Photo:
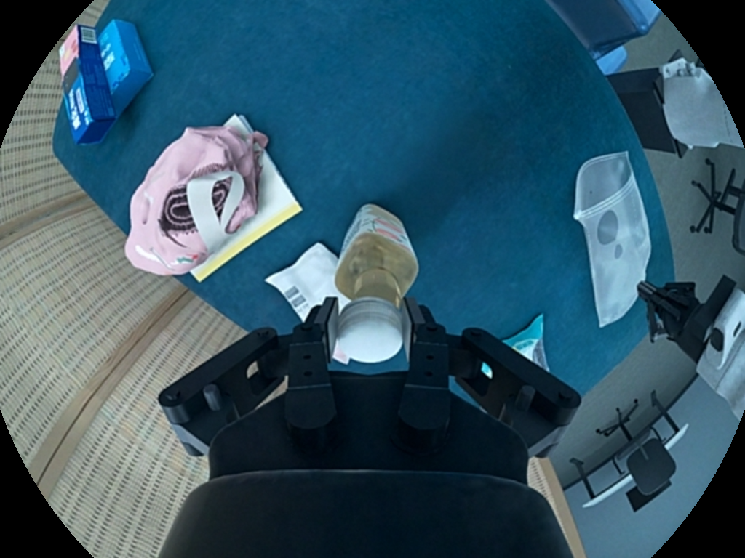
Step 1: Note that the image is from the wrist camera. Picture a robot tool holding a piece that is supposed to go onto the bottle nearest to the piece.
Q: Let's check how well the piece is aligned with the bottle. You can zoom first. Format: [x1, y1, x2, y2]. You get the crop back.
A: [300, 240, 420, 360]
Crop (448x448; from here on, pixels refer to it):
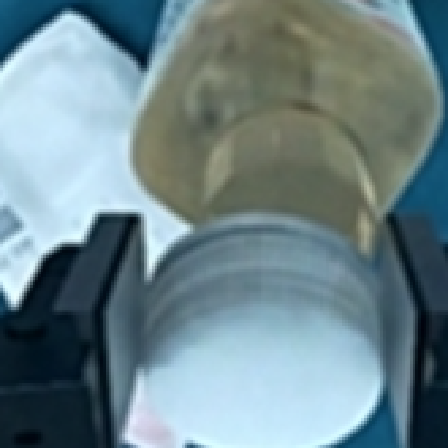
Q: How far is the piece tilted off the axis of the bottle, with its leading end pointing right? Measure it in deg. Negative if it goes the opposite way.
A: 0
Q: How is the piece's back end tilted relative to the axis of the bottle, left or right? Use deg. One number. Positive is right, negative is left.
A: 0
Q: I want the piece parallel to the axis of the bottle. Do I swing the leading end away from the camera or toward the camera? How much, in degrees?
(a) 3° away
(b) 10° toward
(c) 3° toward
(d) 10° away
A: d
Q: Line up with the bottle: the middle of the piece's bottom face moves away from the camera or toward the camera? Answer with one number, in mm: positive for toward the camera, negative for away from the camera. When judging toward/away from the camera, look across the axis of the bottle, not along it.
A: 0.4
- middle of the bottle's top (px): [288, 238]
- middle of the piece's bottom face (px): [262, 302]
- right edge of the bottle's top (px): [378, 236]
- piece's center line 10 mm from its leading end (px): [262, 347]
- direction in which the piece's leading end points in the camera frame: [0.00, -0.58, 0.82]
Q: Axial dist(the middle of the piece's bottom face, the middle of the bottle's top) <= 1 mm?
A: no
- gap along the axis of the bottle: 19.3 mm
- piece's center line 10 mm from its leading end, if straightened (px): [262, 339]
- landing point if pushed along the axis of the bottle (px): [263, 240]
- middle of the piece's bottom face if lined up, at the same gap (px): [290, 299]
